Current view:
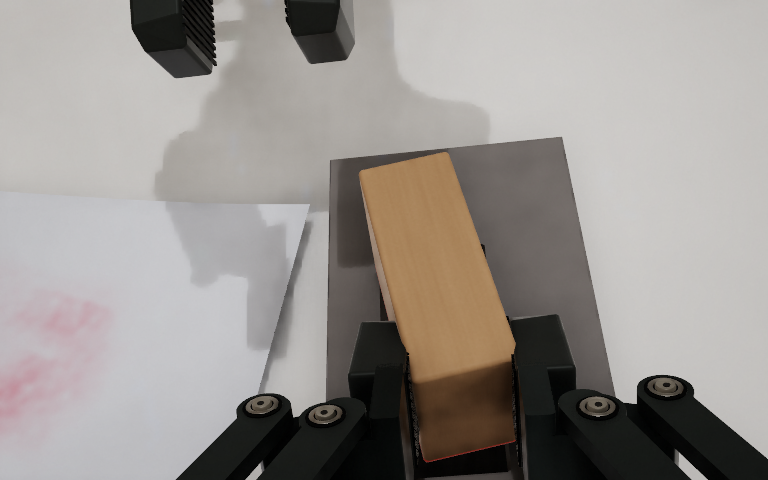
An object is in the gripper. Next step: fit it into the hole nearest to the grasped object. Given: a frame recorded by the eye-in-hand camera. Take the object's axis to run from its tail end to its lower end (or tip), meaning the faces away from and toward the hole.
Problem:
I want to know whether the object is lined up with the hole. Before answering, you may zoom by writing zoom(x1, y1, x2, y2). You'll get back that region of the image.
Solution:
zoom(290, 90, 680, 480)
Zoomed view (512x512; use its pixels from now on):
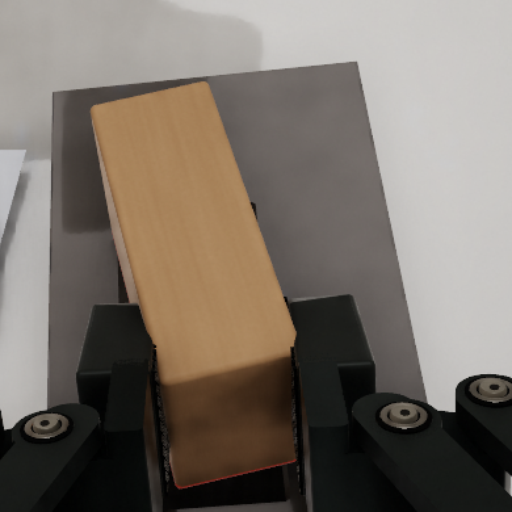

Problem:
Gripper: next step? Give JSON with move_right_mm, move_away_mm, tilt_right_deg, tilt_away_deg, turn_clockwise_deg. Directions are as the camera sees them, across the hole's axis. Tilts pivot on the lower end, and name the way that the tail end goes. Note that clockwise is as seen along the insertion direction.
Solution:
{"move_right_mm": -0.5, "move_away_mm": -0.3, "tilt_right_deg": -1, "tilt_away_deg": 0, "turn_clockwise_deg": 10}

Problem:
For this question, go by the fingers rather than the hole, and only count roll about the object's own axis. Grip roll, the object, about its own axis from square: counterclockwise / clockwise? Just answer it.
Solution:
counterclockwise

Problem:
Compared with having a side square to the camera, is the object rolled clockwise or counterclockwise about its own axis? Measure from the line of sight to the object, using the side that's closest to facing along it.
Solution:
counterclockwise

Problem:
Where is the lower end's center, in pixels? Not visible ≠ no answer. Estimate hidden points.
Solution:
[197, 337]

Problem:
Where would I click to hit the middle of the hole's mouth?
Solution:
[195, 343]

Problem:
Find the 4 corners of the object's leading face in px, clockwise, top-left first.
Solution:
[111, 230], [215, 206], [299, 462], [176, 491]

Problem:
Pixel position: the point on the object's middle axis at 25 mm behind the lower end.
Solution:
[188, 237]

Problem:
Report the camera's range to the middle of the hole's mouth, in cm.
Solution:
17.2 cm

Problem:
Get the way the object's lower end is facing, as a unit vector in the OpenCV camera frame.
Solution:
[0.10, 0.61, 0.79]

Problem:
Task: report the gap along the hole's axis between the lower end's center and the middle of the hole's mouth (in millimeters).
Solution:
1.2 mm
